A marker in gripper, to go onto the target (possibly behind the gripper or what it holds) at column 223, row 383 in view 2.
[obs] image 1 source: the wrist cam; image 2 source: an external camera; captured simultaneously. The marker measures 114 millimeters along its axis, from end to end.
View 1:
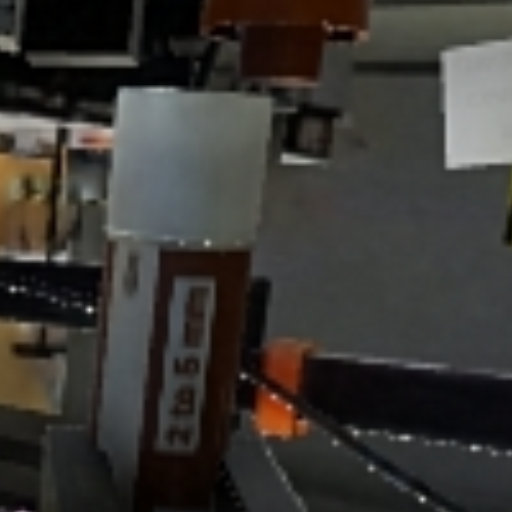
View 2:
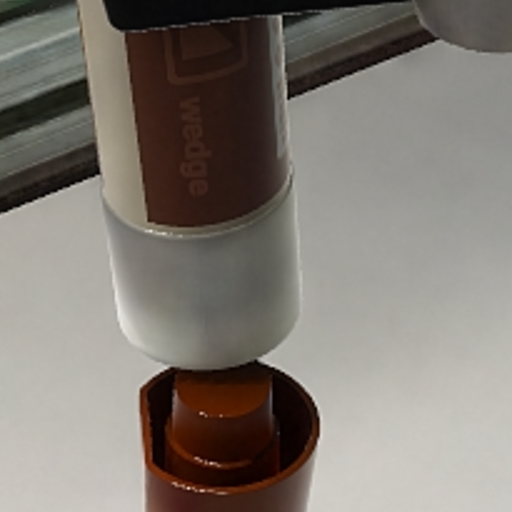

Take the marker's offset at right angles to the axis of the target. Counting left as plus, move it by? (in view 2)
-1.3 mm

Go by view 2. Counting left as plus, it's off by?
1.3 mm

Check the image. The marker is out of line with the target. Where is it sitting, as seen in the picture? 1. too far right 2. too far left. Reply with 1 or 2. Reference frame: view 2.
2

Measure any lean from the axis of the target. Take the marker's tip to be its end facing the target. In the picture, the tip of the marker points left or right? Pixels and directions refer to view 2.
right

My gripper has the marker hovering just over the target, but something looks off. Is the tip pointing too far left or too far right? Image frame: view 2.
Too far right.

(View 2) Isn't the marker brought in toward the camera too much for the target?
No

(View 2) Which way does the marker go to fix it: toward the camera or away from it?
Toward the camera, 9.0 mm.

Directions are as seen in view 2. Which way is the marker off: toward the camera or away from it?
Away from the camera, 9.0 mm.
